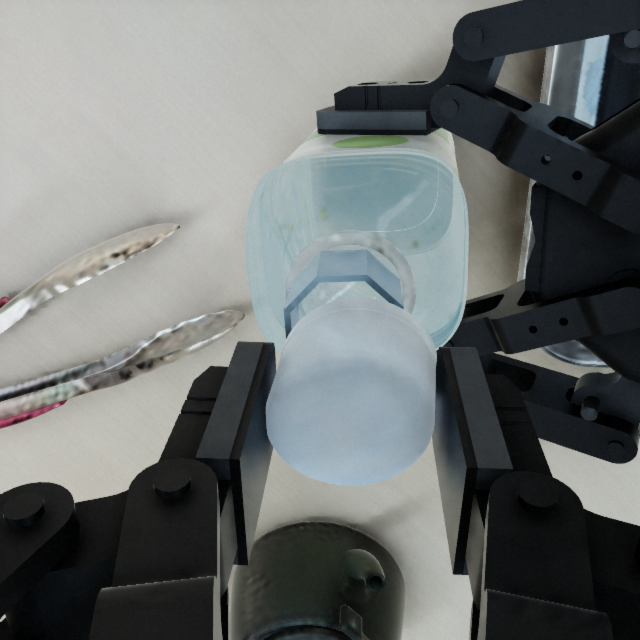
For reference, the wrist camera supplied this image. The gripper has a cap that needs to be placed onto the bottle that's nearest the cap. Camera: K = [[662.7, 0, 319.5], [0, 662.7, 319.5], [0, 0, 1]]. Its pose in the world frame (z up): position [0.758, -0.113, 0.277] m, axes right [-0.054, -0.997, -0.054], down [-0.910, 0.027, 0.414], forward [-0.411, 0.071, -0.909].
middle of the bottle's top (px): (344, 331)
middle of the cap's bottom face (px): (358, 363)
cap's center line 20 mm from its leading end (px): (357, 428)
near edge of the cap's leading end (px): (360, 296)
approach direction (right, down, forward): [0.05, -0.41, 0.91]
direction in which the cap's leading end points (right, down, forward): [0.06, -0.54, 0.84]
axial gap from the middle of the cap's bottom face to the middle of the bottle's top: 0.8 cm
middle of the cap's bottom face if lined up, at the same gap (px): (344, 347)
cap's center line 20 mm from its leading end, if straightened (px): (358, 415)
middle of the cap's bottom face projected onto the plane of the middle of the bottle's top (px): (358, 346)

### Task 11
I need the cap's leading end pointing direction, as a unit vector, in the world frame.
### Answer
[0.14, -0.01, -0.99]

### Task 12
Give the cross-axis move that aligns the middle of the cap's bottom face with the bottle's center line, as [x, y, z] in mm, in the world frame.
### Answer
[3.8, 2.9, 0.0]

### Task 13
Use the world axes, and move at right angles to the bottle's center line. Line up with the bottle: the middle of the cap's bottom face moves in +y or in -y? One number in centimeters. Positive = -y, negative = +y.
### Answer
-0.3

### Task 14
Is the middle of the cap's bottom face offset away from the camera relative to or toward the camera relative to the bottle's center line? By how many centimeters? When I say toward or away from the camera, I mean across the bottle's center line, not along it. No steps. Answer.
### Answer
away, 0.4 cm

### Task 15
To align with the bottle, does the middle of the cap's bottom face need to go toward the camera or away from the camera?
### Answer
toward

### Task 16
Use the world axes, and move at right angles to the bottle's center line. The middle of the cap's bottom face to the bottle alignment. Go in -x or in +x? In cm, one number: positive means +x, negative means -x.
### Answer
0.4

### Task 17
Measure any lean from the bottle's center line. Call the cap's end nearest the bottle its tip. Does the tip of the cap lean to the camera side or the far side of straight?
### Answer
It leans to the camera side, by 8°.
